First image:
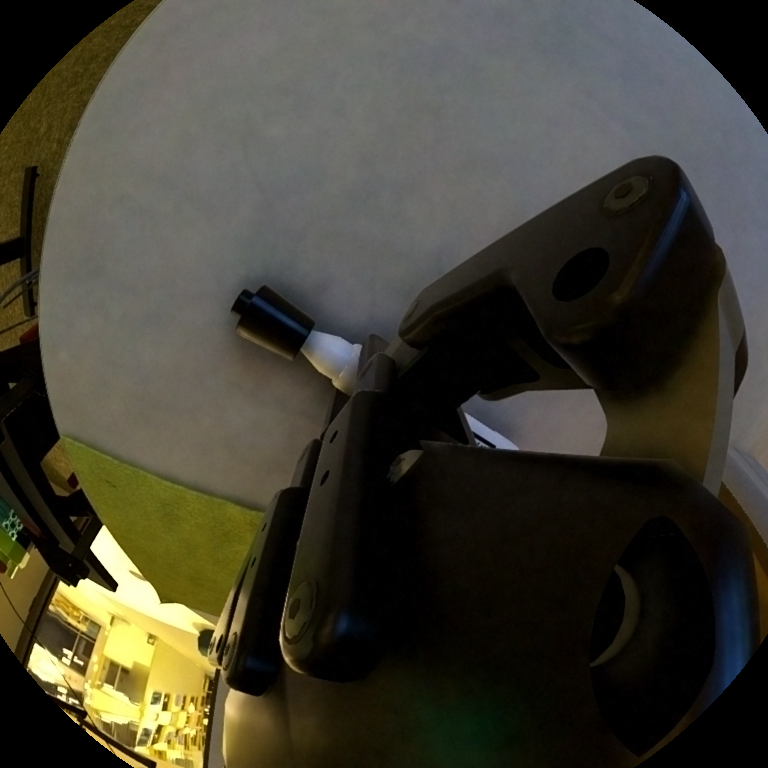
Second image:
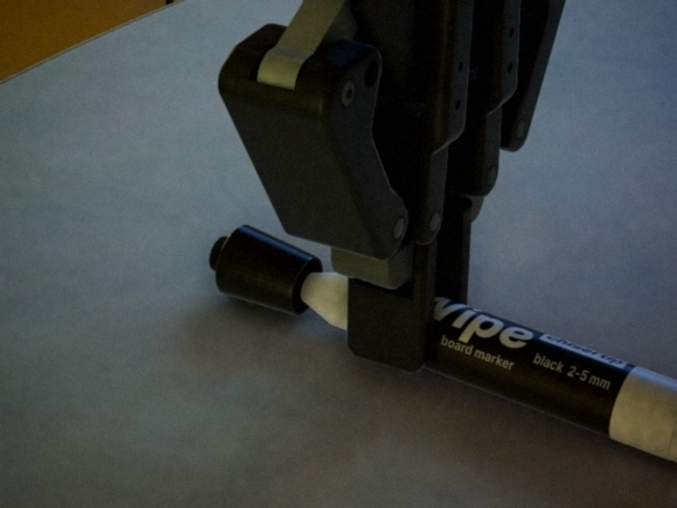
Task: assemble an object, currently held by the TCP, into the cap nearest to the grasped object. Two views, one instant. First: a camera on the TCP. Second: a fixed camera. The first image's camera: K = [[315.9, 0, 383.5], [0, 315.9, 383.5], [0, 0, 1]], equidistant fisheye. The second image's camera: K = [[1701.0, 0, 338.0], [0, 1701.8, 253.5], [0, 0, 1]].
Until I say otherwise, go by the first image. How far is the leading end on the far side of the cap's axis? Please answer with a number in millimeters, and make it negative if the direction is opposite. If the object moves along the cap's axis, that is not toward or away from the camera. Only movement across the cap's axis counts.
0.2

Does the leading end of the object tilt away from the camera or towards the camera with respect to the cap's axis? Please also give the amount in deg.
0°
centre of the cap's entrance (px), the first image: [303, 341]
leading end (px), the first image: [305, 339]
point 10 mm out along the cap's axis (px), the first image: [327, 355]
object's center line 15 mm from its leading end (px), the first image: [340, 361]
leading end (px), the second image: [308, 286]
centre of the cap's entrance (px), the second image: [306, 286]
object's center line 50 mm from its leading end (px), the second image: [478, 349]
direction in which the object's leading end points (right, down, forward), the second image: [-0.86, -0.31, 0.41]
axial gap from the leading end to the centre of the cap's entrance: 0.3 mm
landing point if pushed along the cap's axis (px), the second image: [307, 286]
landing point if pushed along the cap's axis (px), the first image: [305, 339]
